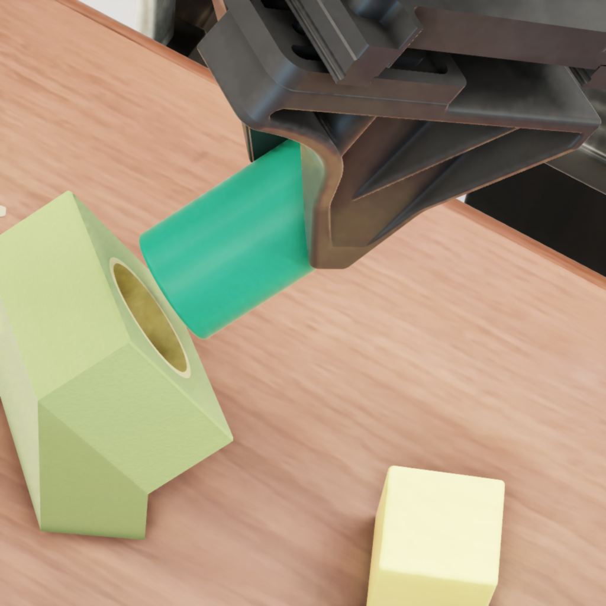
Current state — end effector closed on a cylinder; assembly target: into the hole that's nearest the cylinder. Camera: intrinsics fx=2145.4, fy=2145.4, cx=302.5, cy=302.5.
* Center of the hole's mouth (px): (150, 317)
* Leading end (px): (171, 288)
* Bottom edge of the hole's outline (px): (185, 371)
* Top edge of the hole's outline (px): (115, 263)
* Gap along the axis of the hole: 0.77 cm
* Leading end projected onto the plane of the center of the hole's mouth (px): (144, 305)
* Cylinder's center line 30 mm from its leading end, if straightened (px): (275, 221)
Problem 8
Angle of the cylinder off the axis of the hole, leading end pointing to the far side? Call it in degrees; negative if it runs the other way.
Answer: -1
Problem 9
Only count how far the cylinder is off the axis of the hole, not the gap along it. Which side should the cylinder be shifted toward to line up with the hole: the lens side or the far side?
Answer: the lens side
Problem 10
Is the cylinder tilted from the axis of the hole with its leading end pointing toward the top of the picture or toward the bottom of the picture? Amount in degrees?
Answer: Up, 1°
